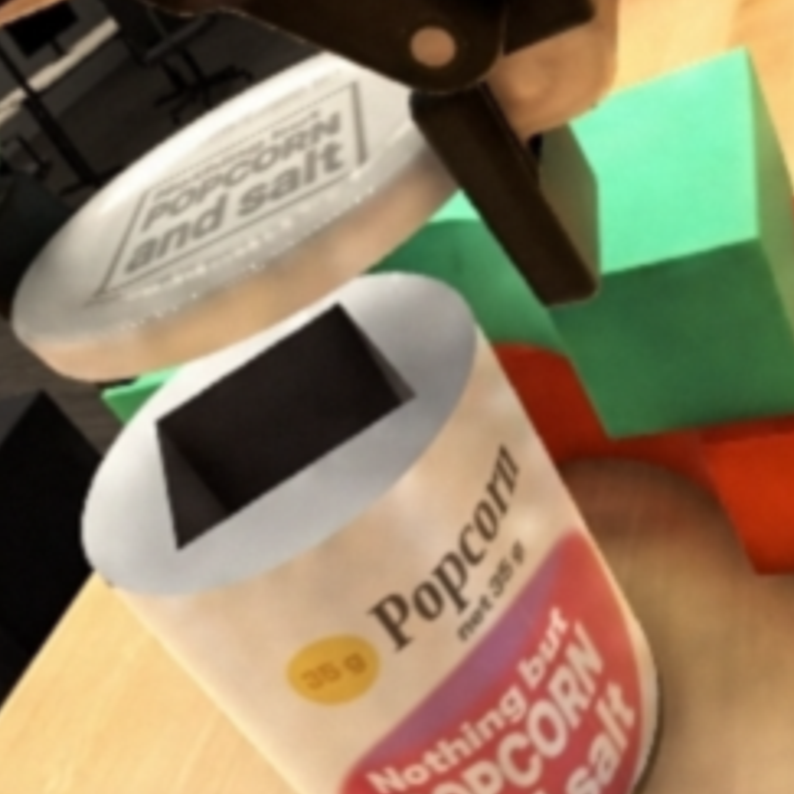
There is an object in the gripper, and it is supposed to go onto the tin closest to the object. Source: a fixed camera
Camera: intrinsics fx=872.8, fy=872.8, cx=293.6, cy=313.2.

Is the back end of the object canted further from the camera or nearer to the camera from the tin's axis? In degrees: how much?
Nearer, 1°

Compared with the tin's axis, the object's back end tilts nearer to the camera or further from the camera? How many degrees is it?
Nearer, 1°

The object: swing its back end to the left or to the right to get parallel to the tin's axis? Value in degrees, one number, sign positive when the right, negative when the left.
-1

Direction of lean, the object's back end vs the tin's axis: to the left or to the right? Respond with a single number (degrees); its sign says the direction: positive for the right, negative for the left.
+1

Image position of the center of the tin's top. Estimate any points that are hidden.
(267, 409)

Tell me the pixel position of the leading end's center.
(262, 203)

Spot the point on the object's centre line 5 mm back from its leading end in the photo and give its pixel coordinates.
(245, 175)

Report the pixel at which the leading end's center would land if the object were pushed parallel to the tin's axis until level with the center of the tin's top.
(359, 357)
